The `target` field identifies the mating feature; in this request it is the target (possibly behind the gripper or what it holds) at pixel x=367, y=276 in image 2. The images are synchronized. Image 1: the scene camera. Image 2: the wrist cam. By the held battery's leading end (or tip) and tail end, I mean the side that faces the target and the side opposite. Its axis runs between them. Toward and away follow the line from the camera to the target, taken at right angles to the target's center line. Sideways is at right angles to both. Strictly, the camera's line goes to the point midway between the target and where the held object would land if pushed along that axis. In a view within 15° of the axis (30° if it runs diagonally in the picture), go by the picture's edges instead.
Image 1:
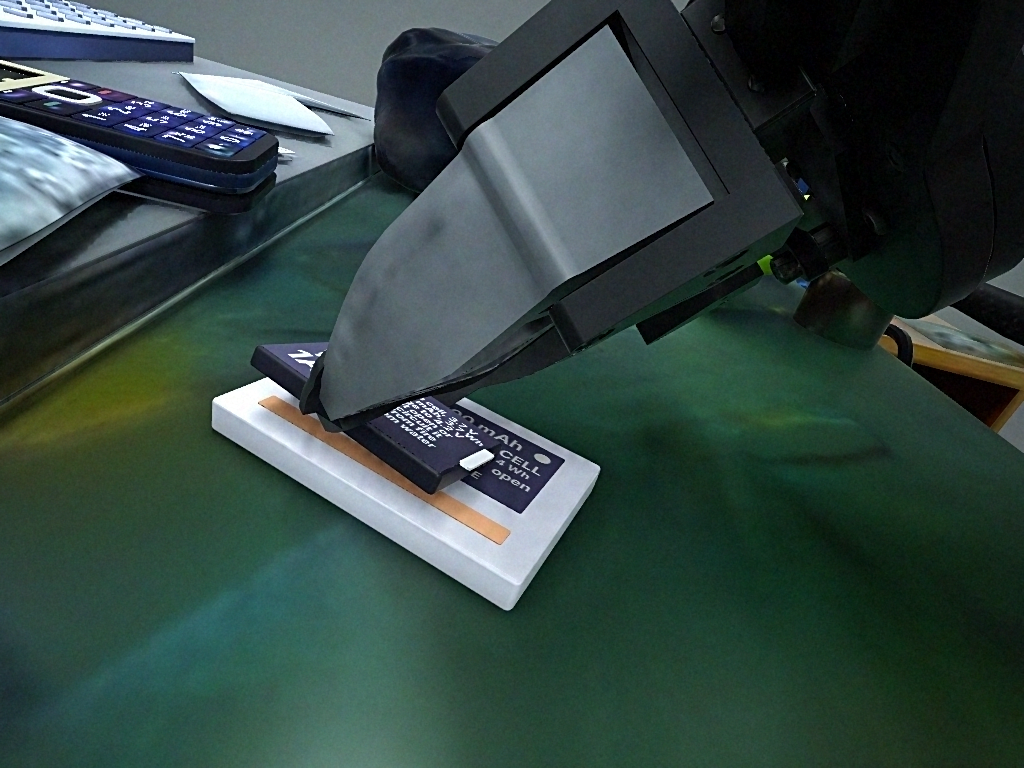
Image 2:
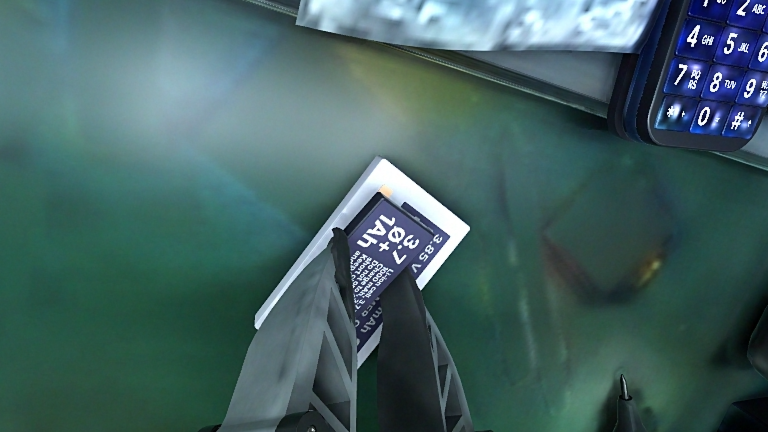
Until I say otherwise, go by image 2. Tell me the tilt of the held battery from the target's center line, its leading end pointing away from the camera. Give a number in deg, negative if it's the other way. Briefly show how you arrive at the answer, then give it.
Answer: If it were straight, the held battery would be seen about 28° from end-on
It's seen about 44° from end-on
Its tail end leans 44 - 28 = 16° away from the camera, so its leading end points towards the camera
So: -16
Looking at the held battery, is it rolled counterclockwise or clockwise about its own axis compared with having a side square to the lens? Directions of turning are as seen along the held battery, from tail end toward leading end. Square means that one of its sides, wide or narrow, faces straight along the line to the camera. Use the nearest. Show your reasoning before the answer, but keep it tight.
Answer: Across its leading end, its midline runs from (317, 307) to (405, 210)
Square to the camera, that would run from (300, 295) to (418, 226)
So it's rolled about 24° counterclockwise
So: counterclockwise
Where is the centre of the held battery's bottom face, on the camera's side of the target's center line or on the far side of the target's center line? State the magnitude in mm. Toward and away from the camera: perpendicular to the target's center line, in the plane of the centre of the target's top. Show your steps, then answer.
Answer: Image 2: leading end at (360, 260), target at (367, 276)
Image 1: leading end at (378, 415), target at (419, 433)
Let g be the gap along the axis, d the offset away from image 2's camera, and s the offset to the right in image 2
s ≈ 0.4 mm
In image 2 it looks -6.6 mm out along the axis: 0.52 g + 0.86 d = -6.6
In image 1 it looks 2.1 mm out along the axis: 0.82 g + 0.33 d + 0.46 s = 2.1
Solving: g = 7.2 mm, d = -12.0 mm
So: camera's side, 12.0 mm
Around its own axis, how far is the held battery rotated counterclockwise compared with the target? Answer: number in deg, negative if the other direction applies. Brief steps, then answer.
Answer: Across its leading end, its midline runs from (317, 307) to (405, 210)
Matched to the target, that would run from (318, 307) to (404, 209)
So it's rolled about 1° clockwise
So: -1
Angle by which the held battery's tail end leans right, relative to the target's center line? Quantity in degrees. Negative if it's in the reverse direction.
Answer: +1
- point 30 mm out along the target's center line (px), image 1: (443, 326)
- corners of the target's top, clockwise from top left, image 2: (383, 156), (472, 228), (354, 375), (252, 328)
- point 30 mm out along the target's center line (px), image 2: (389, 316)
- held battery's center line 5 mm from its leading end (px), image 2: (365, 268)
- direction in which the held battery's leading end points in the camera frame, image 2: [-0.40, -0.52, 0.76]
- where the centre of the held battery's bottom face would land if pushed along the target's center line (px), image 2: (356, 252)
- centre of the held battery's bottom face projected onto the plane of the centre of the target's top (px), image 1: (374, 440)
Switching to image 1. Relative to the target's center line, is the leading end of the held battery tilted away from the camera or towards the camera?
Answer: towards
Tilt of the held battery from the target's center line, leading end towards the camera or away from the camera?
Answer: towards
